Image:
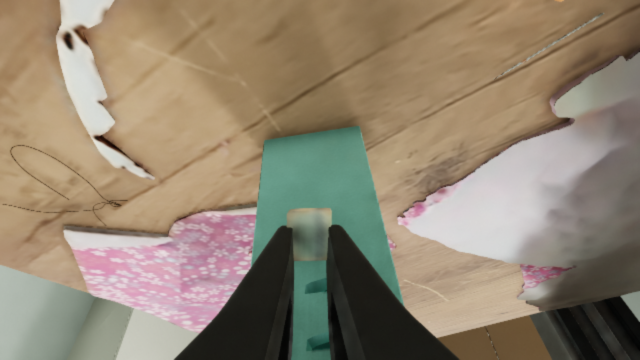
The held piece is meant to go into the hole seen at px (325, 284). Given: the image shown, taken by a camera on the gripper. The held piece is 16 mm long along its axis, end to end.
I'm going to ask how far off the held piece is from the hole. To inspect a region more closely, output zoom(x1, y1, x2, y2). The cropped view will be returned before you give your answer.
zoom(200, 160, 400, 360)
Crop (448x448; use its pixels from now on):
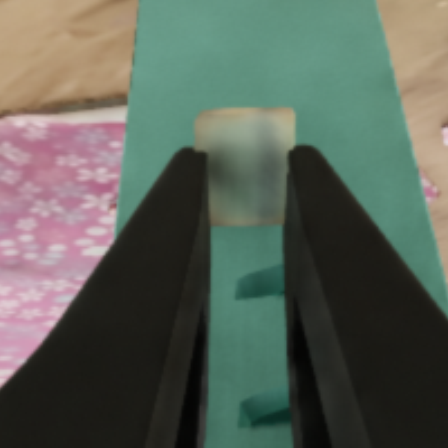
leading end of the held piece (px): (244, 222)
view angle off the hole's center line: 26°
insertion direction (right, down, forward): [0.14, 0.68, 0.72]
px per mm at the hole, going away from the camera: 6.0
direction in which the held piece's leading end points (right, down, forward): [-0.02, 0.84, 0.55]
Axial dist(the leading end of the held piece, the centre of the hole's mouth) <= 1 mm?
no
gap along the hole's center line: 35.4 mm
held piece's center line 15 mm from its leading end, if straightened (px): (218, 143)
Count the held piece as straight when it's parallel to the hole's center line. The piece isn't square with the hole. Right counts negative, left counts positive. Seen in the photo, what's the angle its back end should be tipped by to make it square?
12°
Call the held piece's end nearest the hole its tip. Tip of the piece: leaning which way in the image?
Left
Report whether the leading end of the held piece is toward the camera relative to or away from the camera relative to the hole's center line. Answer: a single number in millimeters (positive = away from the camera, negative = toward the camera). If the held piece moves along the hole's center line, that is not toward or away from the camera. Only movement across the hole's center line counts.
-9.5
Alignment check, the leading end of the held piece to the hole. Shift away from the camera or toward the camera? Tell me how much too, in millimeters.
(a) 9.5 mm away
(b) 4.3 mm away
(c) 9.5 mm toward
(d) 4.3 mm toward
a
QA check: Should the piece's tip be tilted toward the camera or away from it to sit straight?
The tip should be tilted 10° away from the camera.
